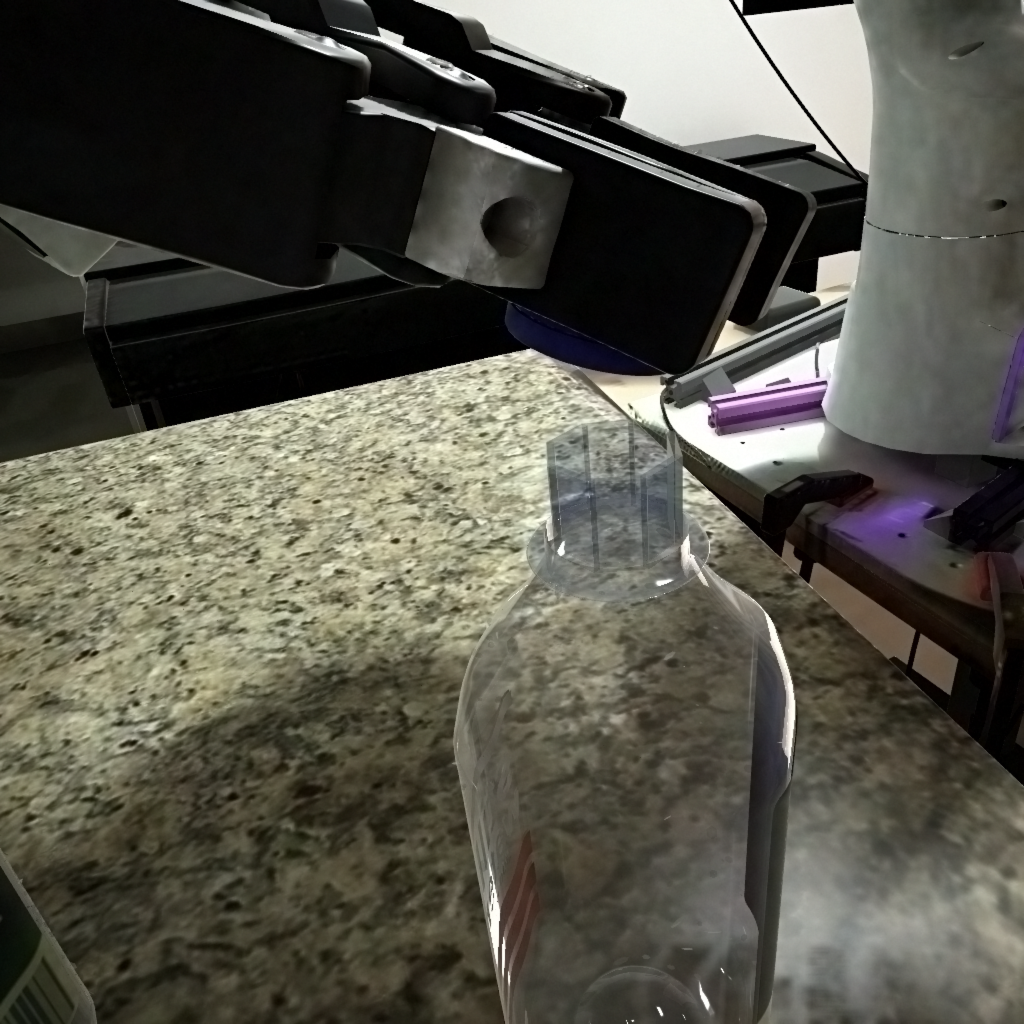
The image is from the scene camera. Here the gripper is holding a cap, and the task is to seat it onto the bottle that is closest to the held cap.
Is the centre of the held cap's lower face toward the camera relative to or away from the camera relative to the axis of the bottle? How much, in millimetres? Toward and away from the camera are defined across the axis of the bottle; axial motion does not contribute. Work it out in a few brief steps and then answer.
Bottom at (594, 339), bottle at (612, 449)
Gap along the axis ≈ 19.2 mm
Pushed straight on, it lands at (600, 447)
Its miss has a component of 2.2 px away from the camera
Scale that way ≈ 2.66 px/mm
Offset = 2.2 / 2.66 = 0.8 mm
=> Away, 0.8 mm
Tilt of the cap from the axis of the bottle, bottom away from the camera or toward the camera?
Toward
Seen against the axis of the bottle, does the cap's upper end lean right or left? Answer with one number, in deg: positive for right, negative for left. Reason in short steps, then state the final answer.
Bottom at (594, 339)
10 mm back along its center line: (610, 277)
If it were straight, that would be at (591, 276)
The difference has a component of 18.7 px right
At about 6.58 px/mm, that's 18.7 / 6.58 = 2.8 mm
Its upper end leans asin(2.8 / 10) = 16° that way, so its bottom points left
=> 16
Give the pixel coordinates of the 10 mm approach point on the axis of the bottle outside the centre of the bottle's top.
(609, 394)
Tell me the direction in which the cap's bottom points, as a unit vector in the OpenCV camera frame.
[-0.19, 0.85, 0.49]
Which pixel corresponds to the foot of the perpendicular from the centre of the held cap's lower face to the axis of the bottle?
(607, 340)
